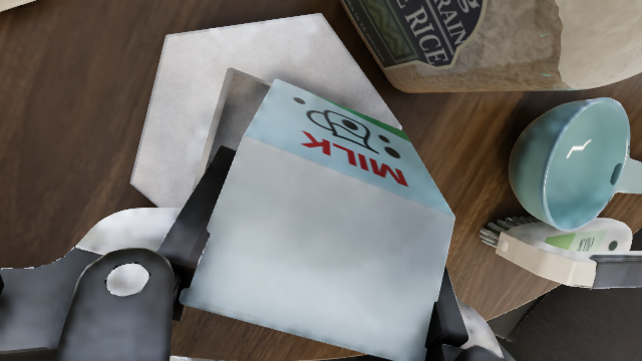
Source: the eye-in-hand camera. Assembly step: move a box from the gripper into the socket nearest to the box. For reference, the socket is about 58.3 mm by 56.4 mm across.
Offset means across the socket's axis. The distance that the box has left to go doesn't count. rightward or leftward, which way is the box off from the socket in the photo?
rightward
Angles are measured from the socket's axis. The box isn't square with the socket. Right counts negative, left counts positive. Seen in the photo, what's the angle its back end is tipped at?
11.1°
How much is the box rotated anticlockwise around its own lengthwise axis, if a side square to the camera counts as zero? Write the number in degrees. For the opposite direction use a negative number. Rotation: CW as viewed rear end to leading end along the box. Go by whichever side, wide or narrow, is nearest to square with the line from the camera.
-20.0
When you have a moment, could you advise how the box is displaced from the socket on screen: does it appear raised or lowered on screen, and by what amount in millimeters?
Lowered, 0.7 mm
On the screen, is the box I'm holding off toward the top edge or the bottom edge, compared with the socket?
bottom
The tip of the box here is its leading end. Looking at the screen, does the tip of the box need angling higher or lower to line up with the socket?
Lower
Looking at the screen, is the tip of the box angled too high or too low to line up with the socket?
Too high
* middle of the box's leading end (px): [316, 161]
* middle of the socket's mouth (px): [274, 153]
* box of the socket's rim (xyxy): [191, 66, 355, 225]
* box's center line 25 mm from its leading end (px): [315, 195]
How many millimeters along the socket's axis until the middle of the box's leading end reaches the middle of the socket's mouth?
Hard to tell from nearly end-on: probably 8 to 23 mm. A look from the side would help.
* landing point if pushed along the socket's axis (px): [310, 153]
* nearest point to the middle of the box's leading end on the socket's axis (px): [276, 161]
